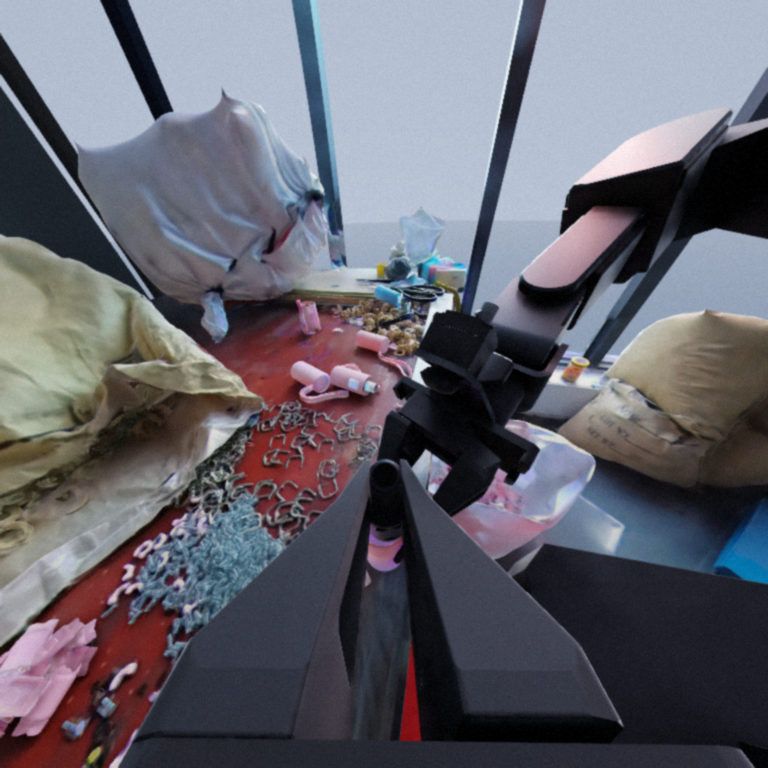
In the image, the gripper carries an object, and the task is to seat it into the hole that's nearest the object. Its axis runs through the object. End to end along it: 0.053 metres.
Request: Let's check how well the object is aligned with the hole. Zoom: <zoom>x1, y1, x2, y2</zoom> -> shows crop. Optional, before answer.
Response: <zoom>290, 420, 460, 590</zoom>
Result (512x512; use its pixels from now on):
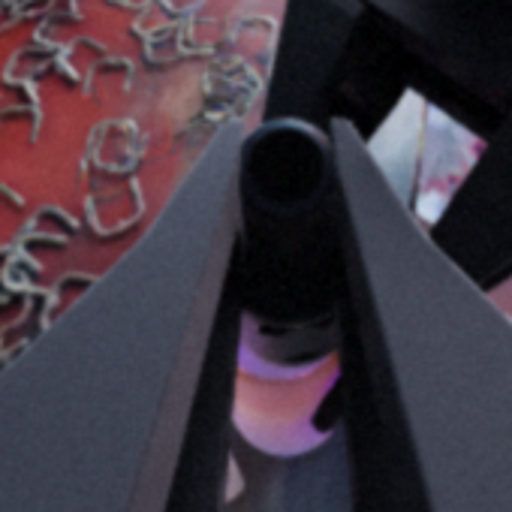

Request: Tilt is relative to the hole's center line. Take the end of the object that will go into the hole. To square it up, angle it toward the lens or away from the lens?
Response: Toward the lens

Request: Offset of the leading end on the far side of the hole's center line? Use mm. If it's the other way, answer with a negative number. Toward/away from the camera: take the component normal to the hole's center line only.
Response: -0.8

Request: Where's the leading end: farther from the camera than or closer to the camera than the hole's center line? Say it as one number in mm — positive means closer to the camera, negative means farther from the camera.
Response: +0.8
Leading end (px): (290, 283)
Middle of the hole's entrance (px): (279, 296)
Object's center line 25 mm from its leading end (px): (288, 236)
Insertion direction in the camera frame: [0.03, 0.76, 0.65]
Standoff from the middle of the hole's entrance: 8.4 mm
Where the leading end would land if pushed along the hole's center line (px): (291, 299)
